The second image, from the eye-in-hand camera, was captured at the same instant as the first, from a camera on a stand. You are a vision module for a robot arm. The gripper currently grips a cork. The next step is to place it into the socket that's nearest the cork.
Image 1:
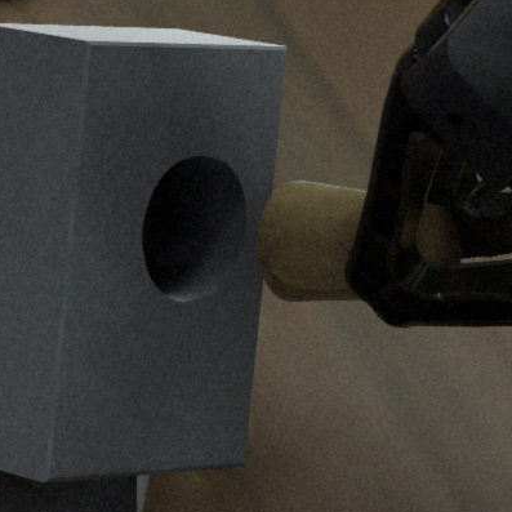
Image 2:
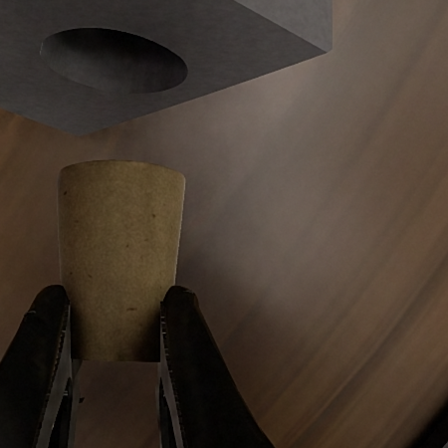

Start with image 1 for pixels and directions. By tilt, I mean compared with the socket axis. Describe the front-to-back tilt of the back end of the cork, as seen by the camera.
Leaning away from the camera
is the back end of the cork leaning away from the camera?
yes
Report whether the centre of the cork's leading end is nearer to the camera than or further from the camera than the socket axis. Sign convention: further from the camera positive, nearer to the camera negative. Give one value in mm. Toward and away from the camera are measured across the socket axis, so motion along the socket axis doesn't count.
4.7
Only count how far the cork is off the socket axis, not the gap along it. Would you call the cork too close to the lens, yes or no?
No
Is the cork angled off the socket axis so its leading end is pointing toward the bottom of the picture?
yes
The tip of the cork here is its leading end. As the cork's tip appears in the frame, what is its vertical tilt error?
Tip tilted down
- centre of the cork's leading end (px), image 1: (294, 240)
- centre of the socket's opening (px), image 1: (194, 227)
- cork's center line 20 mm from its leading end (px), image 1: (386, 247)
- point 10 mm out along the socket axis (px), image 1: (235, 236)
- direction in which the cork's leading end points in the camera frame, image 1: [-0.74, -0.06, 0.67]
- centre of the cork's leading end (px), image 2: (120, 177)
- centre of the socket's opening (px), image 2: (112, 63)
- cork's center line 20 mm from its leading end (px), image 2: (117, 296)
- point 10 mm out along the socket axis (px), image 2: (103, 117)
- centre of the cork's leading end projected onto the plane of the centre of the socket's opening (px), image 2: (137, 72)
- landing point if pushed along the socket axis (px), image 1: (214, 223)
